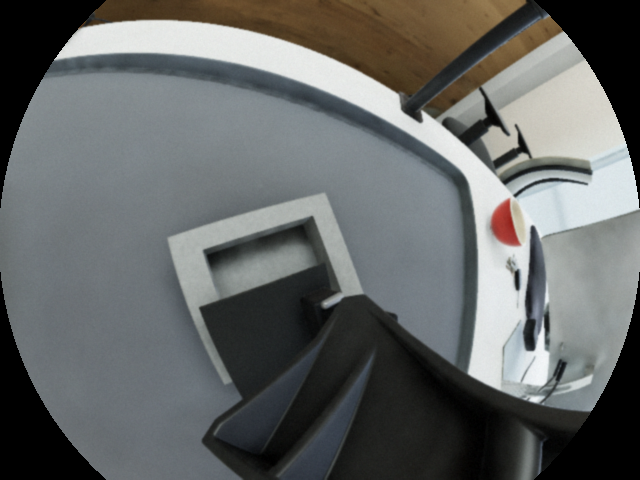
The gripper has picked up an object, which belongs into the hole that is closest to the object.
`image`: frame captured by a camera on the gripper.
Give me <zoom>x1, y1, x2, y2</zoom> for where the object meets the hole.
<zoom>110, 130, 460, 480</zoom>
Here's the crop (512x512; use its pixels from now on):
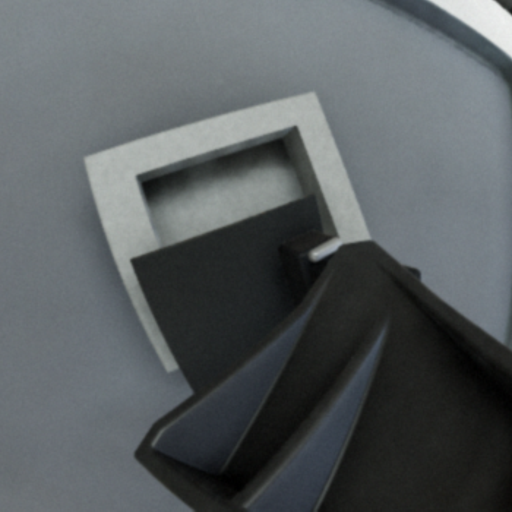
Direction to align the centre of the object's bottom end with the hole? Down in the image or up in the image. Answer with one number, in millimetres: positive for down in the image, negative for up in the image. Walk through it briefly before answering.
Leading end at (252, 298), hole at (245, 219)
Gap along the axis ≈ 11.3 mm
Pushed straight in, it lands at (245, 293)
Its miss has a component of 73.6 px down in the image
Scale that way ≈ 2.47 px/mm
Offset = 73.6 / 2.47 = 29.8 mm
So: -29.8
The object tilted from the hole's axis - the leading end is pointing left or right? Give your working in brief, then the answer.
Leading end at (252, 298)
10 mm back along its center line: (264, 309)
If it were straight, that would be at (258, 304)
The difference has a component of 5.5 px right
At about 2.85 px/mm, that's 5.5 / 2.85 = 1.9 mm
Its back end leans asin(1.9 / 10) = 11° that way, so its leading end points left
So: left
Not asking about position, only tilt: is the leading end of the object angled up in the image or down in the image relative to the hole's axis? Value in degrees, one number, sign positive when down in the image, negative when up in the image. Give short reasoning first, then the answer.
Leading end at (252, 298)
10 mm back along its center line: (264, 309)
If it were straight, that would be at (258, 304)
The difference has a component of 4.9 px down in the image
At about 2.78 px/mm, that's 4.9 / 2.78 = 1.8 mm
Its back end leans asin(1.8 / 10) = 10° that way, so its leading end points up in the image
So: -10
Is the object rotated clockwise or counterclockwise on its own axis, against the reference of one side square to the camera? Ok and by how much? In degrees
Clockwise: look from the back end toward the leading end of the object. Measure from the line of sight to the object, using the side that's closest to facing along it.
27° clockwise
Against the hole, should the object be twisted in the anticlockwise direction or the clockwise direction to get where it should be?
anticlockwise
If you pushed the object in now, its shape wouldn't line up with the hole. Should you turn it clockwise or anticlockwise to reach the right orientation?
Turn it anticlockwise.
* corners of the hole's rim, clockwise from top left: (134, 175), (297, 125), (345, 253), (192, 323)
